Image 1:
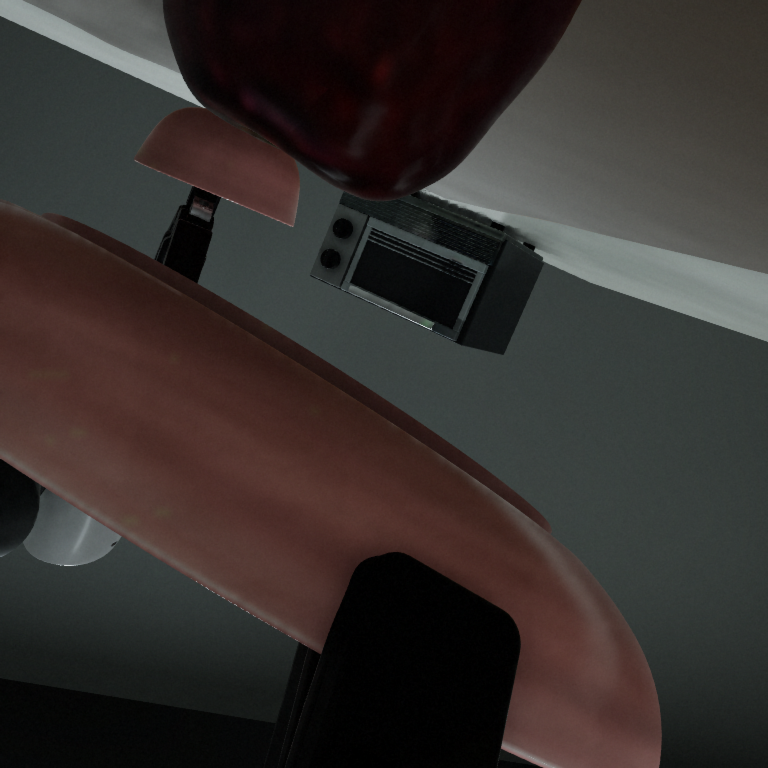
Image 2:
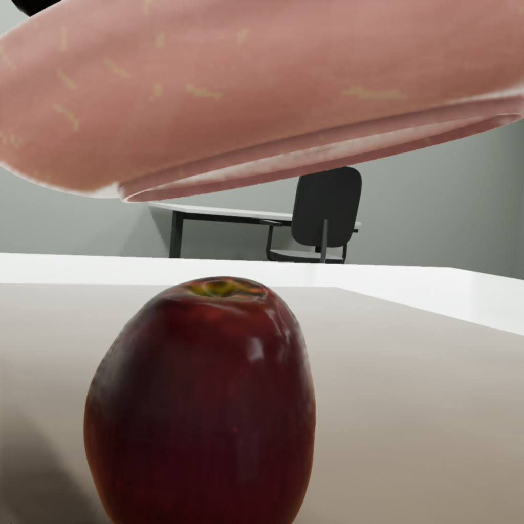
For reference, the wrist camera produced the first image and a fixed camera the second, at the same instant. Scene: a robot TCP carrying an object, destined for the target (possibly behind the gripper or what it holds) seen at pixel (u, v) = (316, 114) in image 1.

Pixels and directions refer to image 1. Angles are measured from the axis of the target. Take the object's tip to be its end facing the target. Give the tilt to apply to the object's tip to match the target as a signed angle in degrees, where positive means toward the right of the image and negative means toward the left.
-10°
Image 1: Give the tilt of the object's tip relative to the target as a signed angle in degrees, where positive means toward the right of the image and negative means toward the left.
+10°
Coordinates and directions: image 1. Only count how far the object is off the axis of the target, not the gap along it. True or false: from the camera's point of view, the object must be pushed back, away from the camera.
False
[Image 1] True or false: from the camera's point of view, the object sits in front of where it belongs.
False
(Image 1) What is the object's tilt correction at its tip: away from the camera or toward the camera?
The tip needs 14° toward the camera.
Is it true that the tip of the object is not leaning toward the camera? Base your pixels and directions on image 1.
Yes
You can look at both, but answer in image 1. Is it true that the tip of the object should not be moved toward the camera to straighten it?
No
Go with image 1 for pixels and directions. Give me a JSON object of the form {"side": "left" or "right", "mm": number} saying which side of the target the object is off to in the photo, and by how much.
{"side": "right", "mm": 17}
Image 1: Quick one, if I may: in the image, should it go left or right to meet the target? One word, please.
left
